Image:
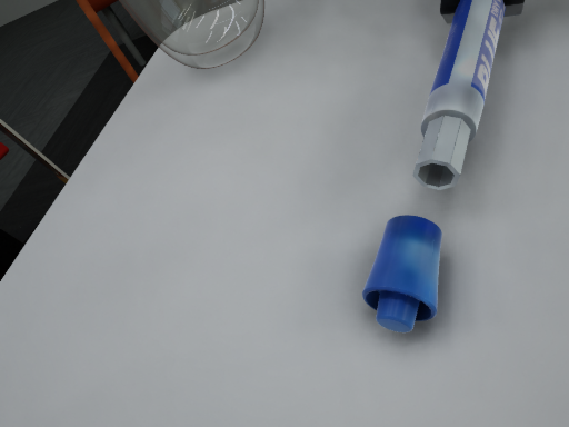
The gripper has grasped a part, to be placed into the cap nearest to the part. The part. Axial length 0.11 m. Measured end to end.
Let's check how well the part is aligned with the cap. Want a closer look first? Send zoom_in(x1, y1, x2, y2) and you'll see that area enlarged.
zoom_in(310, 70, 550, 310)
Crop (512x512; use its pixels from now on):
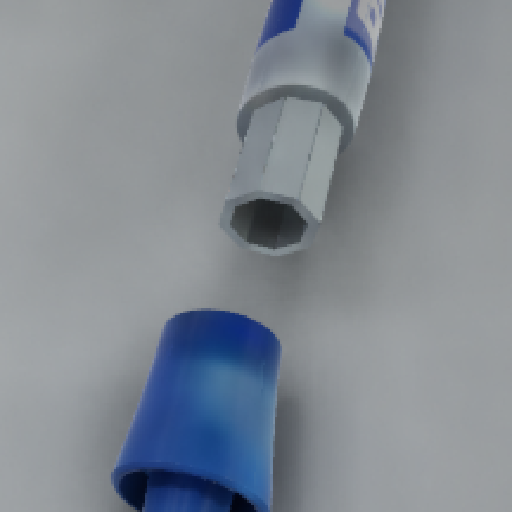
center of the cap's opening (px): [220, 343]
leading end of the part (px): [267, 224]
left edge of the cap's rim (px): [166, 333]
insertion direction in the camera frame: [-0.34, 0.80, -0.50]
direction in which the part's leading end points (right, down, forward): [-0.39, 0.79, -0.47]
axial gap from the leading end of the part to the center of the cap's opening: 13.4 mm
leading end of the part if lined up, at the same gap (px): [235, 267]
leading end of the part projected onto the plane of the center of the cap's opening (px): [252, 304]
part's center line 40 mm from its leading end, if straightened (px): [303, 36]
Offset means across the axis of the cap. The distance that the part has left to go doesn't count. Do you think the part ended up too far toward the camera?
Yes
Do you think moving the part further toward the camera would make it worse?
Yes
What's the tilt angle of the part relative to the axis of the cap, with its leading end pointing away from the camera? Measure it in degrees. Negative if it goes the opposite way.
0
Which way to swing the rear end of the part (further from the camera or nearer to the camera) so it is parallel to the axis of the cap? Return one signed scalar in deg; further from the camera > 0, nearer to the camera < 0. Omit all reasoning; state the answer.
0
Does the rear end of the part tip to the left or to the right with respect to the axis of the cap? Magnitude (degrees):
right, 3 degrees
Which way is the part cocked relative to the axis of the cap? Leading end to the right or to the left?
left
